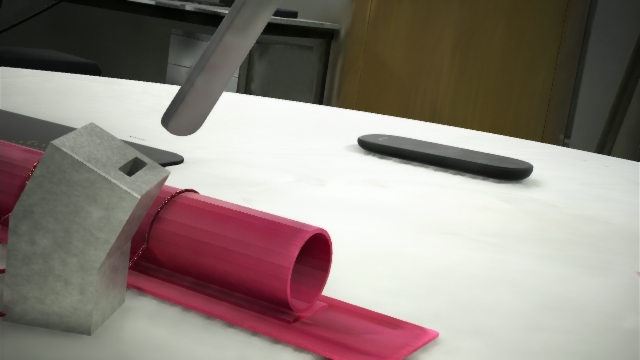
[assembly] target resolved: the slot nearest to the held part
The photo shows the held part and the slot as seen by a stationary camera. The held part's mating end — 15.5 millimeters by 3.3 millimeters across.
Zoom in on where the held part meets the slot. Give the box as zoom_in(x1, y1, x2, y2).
zoom_in(50, 0, 320, 270)
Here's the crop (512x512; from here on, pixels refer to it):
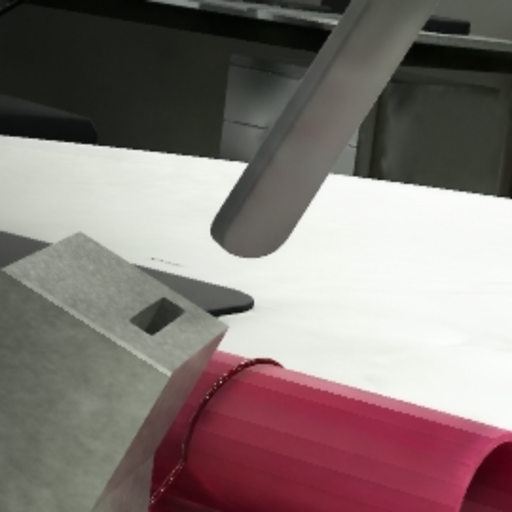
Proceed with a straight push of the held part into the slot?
Not yet. Tilt the held part's rear end 2° left, pivoting on its leading end. Roll it 25° counterclockwise, as seen from its rear end. Shift the held part 5 mm left and 3 mm farther from the camera. Then guide it straight in.
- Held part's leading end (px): (237, 251)
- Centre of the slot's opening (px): (158, 315)
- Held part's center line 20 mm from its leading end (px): (311, 136)
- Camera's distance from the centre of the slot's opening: 25.6 cm
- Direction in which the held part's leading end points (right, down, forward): [-0.56, 0.79, 0.24]
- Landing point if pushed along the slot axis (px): (185, 339)
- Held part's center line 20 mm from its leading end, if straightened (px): (306, 133)
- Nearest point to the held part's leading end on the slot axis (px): (209, 228)
